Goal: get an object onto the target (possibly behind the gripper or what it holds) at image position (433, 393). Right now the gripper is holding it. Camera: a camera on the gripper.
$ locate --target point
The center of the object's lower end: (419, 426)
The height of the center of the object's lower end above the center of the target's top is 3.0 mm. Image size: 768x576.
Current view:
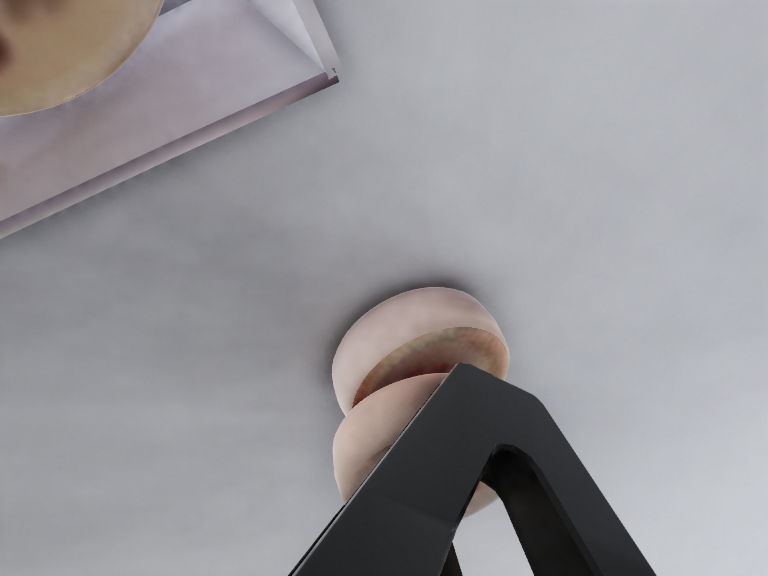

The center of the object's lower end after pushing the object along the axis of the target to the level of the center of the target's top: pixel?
(411, 411)
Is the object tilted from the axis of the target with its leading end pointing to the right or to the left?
Right
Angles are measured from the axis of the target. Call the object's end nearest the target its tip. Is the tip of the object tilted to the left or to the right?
The tip is tilted to the right.
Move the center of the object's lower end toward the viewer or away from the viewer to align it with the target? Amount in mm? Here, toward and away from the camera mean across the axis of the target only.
Toward, 1.5 mm
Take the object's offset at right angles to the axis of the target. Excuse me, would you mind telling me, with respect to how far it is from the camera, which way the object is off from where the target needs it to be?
Too far from the camera
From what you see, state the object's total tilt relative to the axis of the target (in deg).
8.5°
